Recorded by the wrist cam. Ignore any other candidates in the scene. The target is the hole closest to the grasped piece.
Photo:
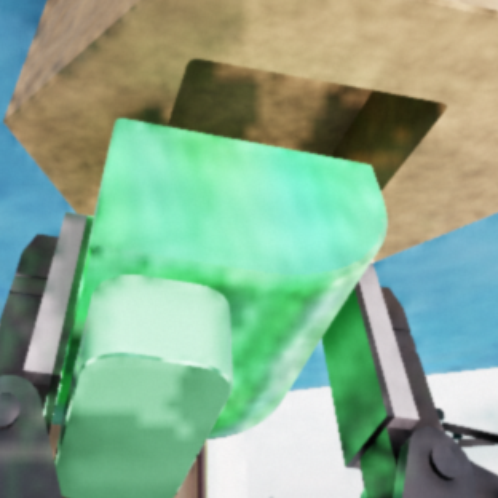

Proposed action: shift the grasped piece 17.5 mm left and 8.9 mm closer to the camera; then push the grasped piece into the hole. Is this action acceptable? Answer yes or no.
No. That move goes the wrong way. Tilt the grasped piece's back end 9 degrees farther from the camera, pivoting on its leading end. Shift the grasped piece 17.5 mm right and 8.9 mm closer to the camera. Then slide it straight in.
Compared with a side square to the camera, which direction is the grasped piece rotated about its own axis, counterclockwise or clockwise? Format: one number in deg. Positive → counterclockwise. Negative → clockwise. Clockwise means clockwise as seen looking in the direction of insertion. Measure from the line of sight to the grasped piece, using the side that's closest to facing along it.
-15
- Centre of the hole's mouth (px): (276, 168)
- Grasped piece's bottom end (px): (212, 232)
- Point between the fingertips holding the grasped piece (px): (212, 264)
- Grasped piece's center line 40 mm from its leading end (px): (214, 398)
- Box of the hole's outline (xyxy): [138, 55, 451, 246]
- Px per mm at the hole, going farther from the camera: 2.2
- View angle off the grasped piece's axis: 51 degrees
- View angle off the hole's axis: 55 degrees
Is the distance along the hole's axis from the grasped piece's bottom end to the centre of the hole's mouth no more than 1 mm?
No
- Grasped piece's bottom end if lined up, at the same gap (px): (280, 211)
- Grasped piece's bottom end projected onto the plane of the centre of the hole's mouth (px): (212, 188)
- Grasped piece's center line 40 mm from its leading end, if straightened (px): (211, 411)
